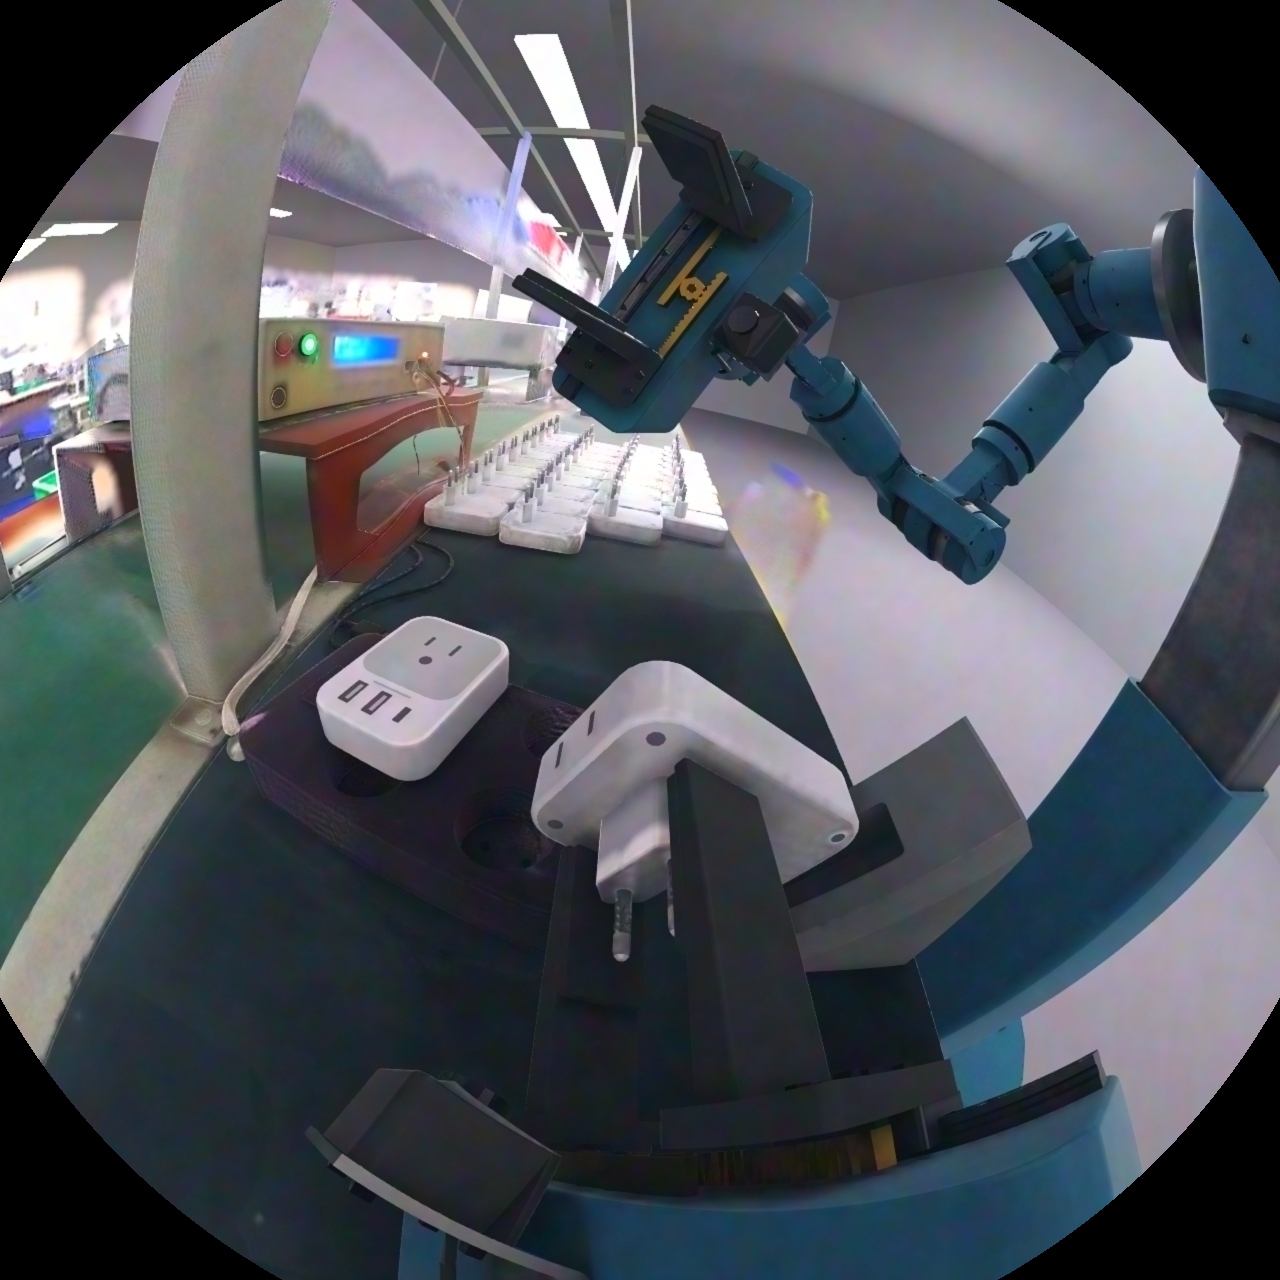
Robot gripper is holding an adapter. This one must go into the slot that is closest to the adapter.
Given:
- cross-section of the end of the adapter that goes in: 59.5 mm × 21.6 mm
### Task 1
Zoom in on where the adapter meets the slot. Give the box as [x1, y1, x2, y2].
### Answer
[410, 540, 1020, 1150]
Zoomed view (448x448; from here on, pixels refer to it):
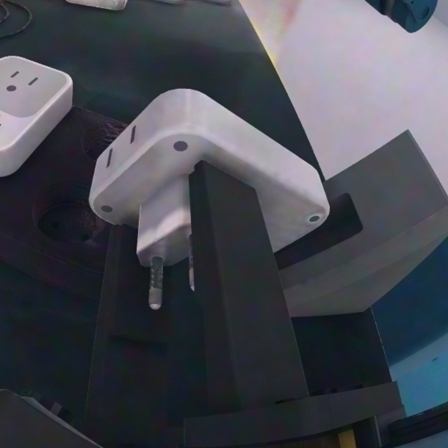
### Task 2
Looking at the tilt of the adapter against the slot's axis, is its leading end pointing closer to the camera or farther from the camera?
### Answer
closer
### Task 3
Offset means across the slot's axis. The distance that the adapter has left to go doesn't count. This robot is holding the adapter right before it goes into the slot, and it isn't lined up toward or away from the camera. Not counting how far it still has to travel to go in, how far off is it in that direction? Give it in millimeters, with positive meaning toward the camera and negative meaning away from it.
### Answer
-2 mm
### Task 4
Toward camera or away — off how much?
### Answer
2 mm away from the camera.
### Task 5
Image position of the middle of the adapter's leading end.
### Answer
[282, 228]
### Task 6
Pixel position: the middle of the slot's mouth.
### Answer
[300, 238]
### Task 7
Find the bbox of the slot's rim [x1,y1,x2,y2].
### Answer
[244, 190, 364, 281]
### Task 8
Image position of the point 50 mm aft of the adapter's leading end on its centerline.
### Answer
[199, 188]
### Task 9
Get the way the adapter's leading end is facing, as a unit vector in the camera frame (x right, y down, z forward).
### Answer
[0.79, 0.52, 0.33]
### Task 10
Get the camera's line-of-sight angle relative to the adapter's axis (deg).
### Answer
44 deg
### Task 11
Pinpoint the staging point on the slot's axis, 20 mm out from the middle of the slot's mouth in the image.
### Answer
[281, 227]
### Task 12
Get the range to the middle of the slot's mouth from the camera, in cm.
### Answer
18.7 cm
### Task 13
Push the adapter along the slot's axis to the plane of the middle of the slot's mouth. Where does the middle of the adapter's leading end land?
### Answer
[297, 236]
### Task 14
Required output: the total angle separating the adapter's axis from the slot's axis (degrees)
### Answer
11 deg
